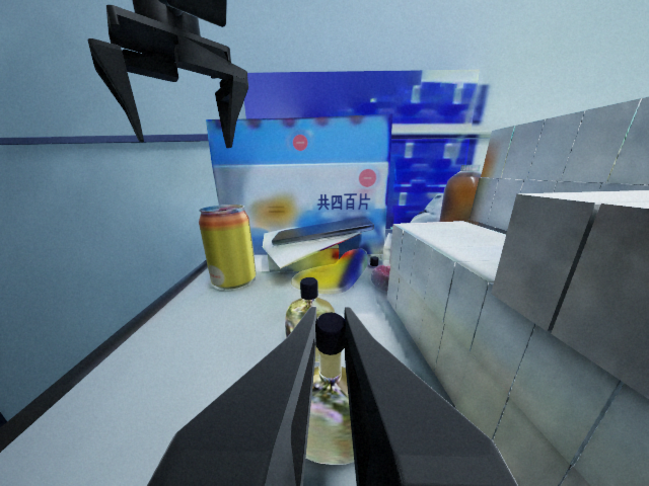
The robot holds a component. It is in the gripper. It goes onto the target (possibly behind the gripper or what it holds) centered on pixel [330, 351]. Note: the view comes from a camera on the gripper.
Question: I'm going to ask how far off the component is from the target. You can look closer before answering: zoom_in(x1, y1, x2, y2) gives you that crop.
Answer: zoom_in(270, 280, 380, 390)
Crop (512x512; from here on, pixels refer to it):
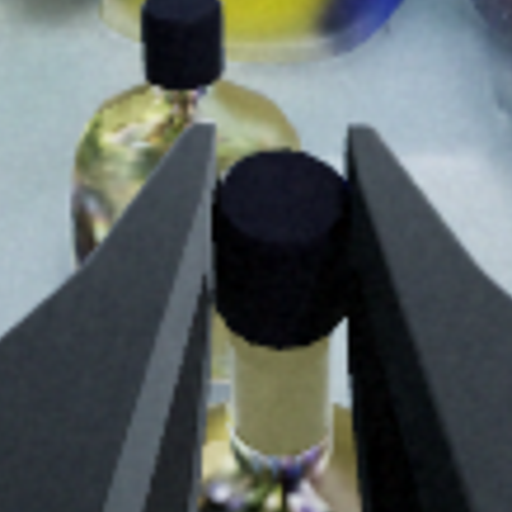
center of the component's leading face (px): (281, 292)
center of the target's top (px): (279, 330)
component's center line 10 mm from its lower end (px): (282, 222)
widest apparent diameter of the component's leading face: 139 px
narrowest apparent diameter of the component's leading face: 115 px
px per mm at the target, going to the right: 9.0
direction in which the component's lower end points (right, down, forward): [0.01, 0.91, 0.40]
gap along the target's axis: 6 mm
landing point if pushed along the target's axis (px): (282, 334)
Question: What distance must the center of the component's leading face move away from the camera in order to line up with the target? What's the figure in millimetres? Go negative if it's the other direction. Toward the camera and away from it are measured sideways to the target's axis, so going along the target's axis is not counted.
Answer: 1
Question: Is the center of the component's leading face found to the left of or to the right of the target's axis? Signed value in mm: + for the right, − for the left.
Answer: 0
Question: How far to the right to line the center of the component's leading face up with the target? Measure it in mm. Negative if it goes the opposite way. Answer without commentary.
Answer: 0
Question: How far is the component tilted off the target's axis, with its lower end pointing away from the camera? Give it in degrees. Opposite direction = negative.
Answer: 5
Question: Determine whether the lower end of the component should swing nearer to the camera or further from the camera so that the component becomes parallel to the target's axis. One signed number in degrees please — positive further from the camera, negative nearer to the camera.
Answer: -5
